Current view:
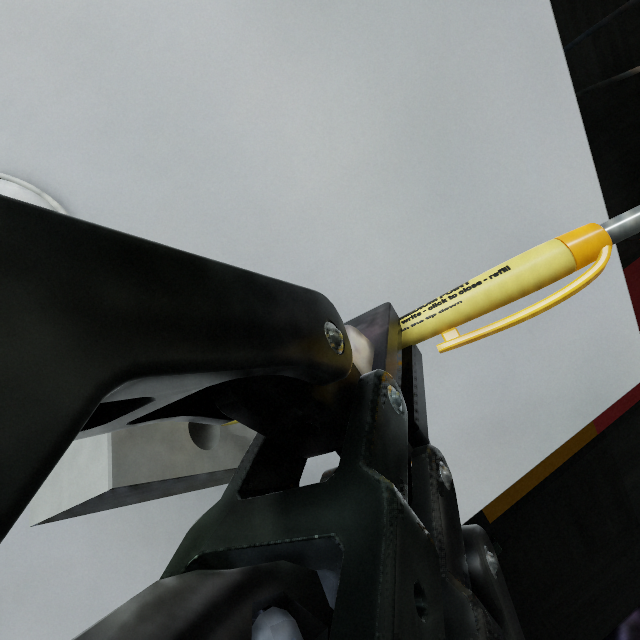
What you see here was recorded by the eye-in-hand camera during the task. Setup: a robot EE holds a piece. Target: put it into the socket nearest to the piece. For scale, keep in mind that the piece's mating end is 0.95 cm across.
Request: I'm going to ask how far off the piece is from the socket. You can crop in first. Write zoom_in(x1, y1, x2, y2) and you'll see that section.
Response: zoom_in(150, 380, 250, 480)
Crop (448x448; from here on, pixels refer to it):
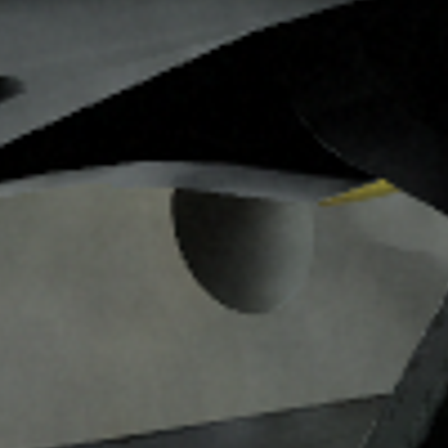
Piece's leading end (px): [322, 183]
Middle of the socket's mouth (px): [246, 220]
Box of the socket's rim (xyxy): [171, 131, 313, 315]
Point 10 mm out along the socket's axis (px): [337, 176]
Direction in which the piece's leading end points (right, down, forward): [-0.83, 0.46, 0.32]
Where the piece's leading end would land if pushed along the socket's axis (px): [279, 204]
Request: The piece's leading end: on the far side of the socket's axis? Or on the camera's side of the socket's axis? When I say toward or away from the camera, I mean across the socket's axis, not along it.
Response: Far side
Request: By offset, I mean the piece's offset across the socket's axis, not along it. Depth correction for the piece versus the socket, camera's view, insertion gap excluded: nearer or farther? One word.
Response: nearer
